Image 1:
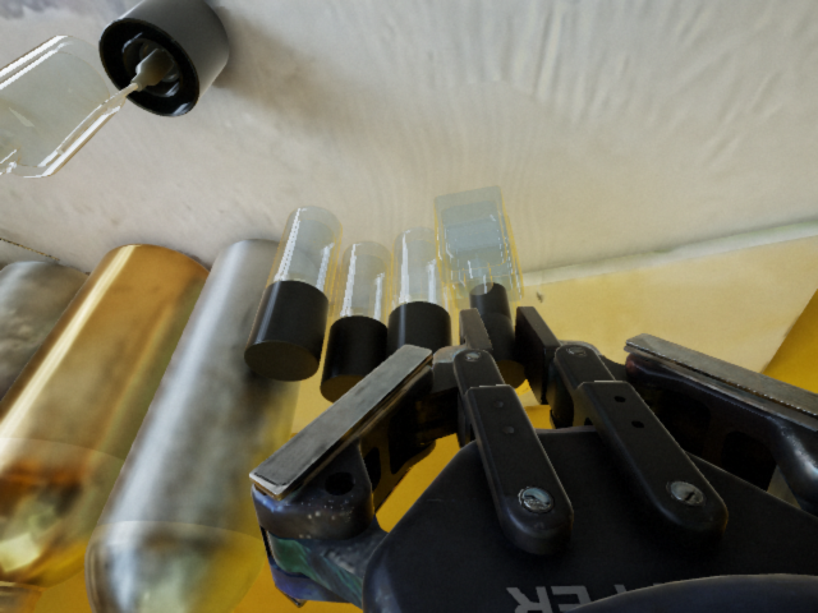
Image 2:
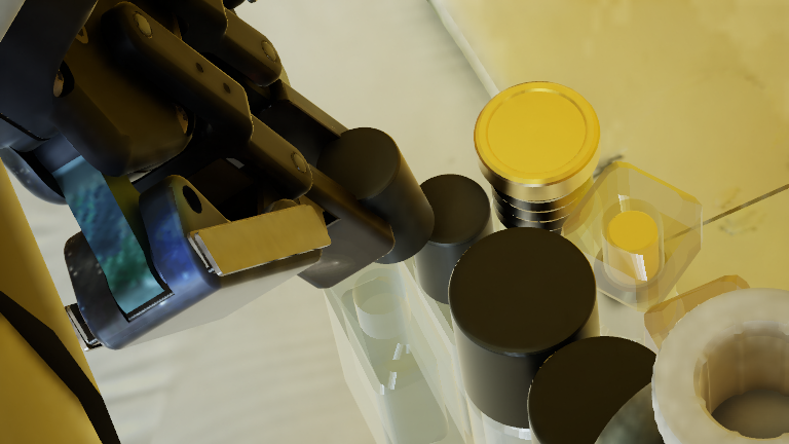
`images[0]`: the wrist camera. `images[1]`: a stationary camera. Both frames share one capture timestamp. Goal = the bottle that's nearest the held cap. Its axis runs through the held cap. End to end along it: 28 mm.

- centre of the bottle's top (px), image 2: [379, 291]
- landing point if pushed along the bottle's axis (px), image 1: [485, 295]
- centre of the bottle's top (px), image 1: [478, 286]
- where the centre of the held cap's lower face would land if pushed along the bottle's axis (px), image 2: [402, 272]
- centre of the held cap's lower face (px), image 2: [393, 226]
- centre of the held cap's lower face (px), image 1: [490, 329]
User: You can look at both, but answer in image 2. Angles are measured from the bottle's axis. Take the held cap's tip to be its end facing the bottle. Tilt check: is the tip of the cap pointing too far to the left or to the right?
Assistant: right
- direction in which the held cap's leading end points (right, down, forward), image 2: [0.29, 0.50, 0.82]
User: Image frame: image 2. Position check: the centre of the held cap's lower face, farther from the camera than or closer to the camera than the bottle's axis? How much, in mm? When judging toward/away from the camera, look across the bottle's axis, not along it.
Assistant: farther, 3.8 mm
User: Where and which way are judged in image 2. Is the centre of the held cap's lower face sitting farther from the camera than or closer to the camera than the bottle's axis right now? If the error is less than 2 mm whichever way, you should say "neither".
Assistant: farther
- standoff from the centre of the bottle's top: 20.1 mm
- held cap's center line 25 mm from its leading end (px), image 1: [501, 372]
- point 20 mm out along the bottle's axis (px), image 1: [483, 320]
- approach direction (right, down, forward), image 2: [0.10, 0.52, 0.85]
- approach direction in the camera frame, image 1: [0.01, -0.76, 0.65]
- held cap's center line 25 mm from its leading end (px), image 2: [359, 169]
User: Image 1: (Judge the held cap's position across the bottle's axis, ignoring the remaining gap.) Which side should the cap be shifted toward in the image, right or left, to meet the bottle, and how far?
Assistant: Left, 2.2 mm
